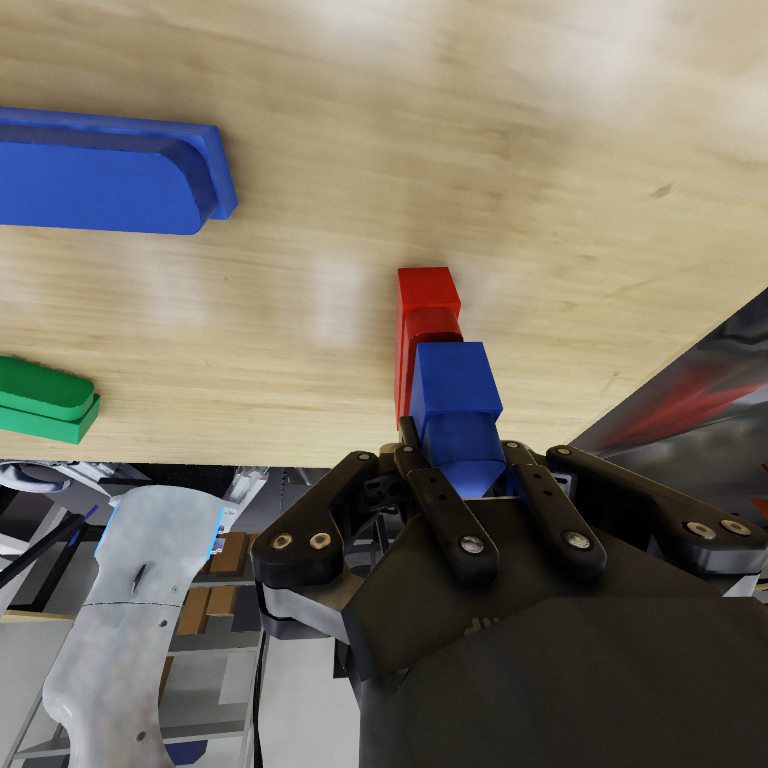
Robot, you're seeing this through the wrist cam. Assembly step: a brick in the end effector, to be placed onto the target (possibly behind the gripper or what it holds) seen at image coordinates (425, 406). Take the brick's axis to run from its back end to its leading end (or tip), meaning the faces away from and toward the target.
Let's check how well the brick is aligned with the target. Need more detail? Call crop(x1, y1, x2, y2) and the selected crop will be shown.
crop(330, 250, 580, 500)
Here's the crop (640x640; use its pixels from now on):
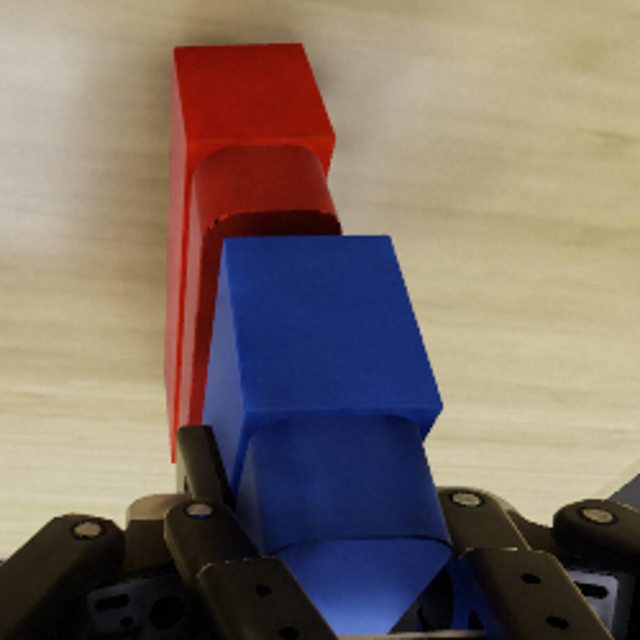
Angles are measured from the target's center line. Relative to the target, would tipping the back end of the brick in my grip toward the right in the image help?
Yes
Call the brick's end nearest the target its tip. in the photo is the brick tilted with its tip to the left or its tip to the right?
right
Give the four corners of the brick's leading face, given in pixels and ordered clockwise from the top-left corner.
x=223, y=236, x=391, y=233, x=288, y=522, x=189, y=524
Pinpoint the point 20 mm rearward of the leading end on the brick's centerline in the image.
x=274, y=489
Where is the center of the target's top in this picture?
x=245, y=400
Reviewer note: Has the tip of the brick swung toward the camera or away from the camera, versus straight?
The tip has swung 2° toward the camera.
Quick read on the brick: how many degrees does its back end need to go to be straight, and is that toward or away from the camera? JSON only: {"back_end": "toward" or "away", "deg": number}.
{"back_end": "toward", "deg": 2}
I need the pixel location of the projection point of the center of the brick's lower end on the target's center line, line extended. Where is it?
x=247, y=412
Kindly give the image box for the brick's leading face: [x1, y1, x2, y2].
[189, 233, 391, 524]
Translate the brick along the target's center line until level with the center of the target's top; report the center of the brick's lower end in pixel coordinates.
x=262, y=404
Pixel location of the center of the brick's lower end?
x=264, y=417
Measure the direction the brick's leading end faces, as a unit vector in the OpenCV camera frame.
[-0.02, -0.79, 0.61]
